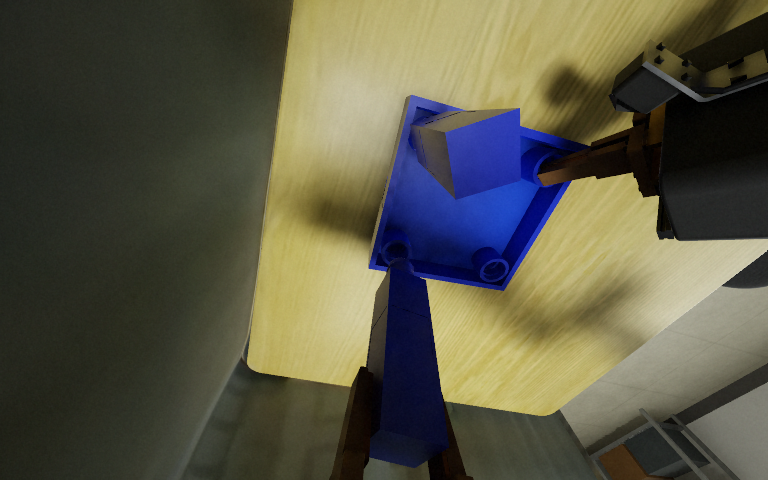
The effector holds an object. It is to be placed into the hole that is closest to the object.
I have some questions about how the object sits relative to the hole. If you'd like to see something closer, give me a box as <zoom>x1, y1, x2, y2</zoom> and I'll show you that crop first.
<zoom>310, 200, 460, 350</zoom>
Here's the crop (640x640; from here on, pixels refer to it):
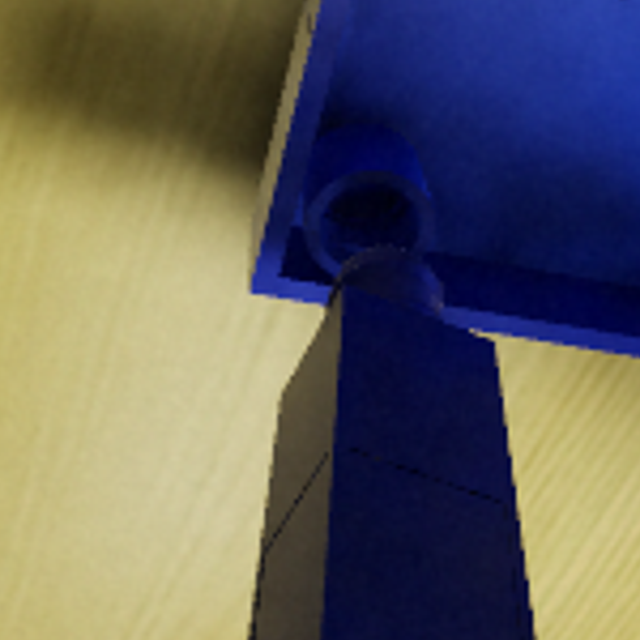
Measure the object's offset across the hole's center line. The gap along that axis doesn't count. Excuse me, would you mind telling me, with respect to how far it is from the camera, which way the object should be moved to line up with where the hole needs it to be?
Farther from the camera
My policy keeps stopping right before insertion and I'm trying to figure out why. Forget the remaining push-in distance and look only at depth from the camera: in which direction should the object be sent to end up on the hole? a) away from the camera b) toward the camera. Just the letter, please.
a
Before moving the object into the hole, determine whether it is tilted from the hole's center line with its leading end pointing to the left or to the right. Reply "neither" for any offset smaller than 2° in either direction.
Right
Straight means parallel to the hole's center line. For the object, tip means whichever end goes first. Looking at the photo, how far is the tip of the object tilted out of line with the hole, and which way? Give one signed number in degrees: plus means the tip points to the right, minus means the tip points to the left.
7°
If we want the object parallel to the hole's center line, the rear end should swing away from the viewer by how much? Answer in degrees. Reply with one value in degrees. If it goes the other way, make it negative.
-1
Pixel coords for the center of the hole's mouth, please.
(369, 228)
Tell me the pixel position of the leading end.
(385, 285)
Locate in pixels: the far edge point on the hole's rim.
(377, 270)
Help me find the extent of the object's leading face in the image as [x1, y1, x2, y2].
[335, 244, 434, 324]
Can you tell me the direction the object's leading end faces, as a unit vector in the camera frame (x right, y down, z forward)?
[0.06, -0.52, 0.85]
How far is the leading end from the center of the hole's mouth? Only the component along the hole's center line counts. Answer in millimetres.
34.8 mm
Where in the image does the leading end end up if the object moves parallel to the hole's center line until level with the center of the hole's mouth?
(369, 199)
